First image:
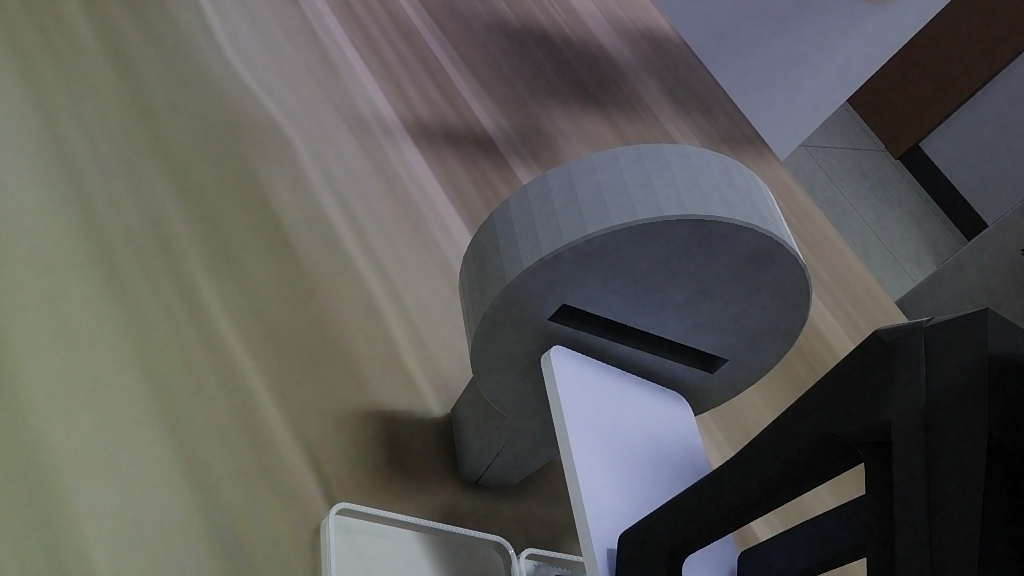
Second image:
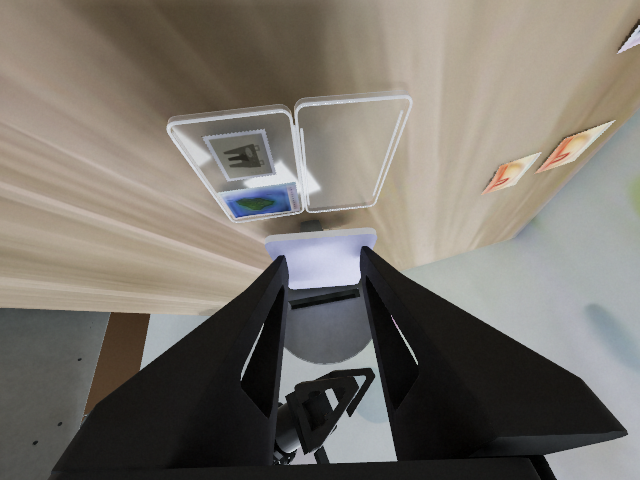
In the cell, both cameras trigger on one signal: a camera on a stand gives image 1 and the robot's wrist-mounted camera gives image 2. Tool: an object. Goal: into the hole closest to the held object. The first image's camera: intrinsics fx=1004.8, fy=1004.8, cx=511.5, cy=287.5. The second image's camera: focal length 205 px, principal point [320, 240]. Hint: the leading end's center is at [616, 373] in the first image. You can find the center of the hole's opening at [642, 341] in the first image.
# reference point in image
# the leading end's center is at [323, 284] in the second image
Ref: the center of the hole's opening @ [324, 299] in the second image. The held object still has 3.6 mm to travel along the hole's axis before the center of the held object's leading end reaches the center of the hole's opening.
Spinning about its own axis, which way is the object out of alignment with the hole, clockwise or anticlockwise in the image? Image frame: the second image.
It's out clockwise.

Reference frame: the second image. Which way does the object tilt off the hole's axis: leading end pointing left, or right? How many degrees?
Right, 2 degrees

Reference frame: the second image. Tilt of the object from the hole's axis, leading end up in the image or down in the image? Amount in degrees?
Down, 1 degree

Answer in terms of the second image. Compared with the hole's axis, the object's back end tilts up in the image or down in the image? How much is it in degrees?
Up, 1 degree

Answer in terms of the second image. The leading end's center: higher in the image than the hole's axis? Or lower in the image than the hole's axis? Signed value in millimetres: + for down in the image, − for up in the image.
-10

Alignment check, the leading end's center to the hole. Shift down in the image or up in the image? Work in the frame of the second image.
Down
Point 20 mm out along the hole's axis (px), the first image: [663, 407]
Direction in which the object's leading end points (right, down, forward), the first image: [-0.16, -0.77, 0.62]
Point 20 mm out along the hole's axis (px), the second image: [324, 292]
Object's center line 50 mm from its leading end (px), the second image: [322, 258]
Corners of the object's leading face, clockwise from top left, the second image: [292, 285], [355, 280], [355, 284], [292, 289]
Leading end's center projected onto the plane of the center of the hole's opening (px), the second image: [323, 286]
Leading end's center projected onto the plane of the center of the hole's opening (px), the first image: [613, 362]

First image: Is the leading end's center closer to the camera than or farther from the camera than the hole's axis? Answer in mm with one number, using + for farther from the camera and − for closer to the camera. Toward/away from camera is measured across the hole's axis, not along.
+5

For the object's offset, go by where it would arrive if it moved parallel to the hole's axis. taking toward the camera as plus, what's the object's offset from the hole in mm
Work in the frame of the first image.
-5 mm

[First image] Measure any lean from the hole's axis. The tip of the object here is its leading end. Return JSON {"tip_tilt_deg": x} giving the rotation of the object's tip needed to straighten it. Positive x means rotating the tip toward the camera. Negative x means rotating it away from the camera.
{"tip_tilt_deg": -2}
